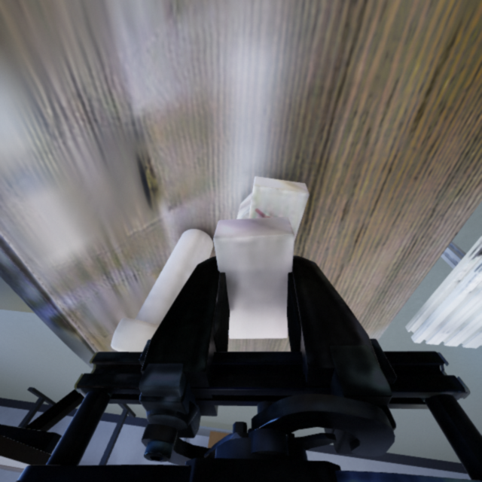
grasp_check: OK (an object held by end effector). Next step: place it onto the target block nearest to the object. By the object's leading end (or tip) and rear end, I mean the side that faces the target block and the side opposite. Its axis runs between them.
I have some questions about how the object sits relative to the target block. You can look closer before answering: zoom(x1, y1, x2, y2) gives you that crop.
zoom(170, 130, 380, 340)
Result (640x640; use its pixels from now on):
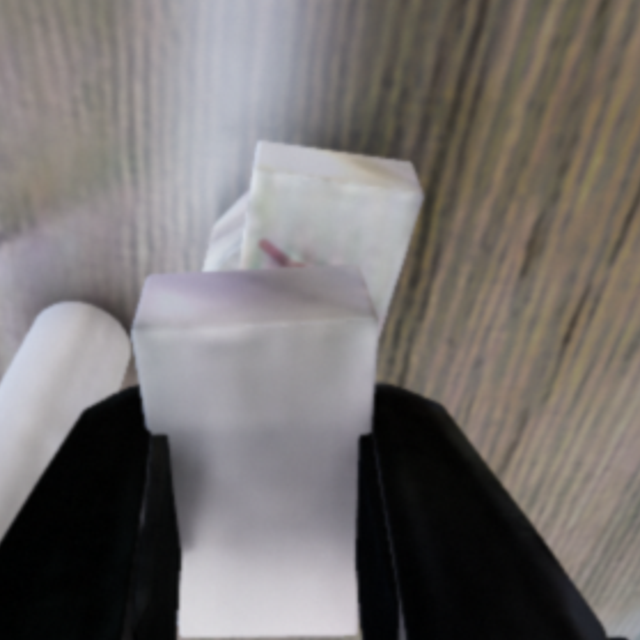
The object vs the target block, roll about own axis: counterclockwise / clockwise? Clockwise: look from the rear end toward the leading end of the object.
Counterclockwise
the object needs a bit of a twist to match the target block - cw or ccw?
cw
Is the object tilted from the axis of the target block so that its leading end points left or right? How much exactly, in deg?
4.1 degrees left
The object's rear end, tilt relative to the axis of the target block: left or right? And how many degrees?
4.1 degrees right
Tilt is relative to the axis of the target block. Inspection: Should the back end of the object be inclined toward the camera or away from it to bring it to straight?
The back end should be inclined 4.7° away from the camera.
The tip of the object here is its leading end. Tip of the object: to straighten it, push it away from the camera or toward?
Toward
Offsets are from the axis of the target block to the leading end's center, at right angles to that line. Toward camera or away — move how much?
0.9 mm toward the camera.
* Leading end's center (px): (259, 436)
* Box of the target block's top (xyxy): [214, 169, 430, 445]
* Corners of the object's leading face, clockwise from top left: (146, 272), (360, 262), (345, 560), (186, 562)
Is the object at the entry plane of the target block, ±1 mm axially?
No
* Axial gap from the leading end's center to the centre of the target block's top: 29.0 mm
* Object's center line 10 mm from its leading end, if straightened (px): (256, 485)
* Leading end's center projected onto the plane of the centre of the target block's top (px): (267, 329)
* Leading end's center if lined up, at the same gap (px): (308, 434)
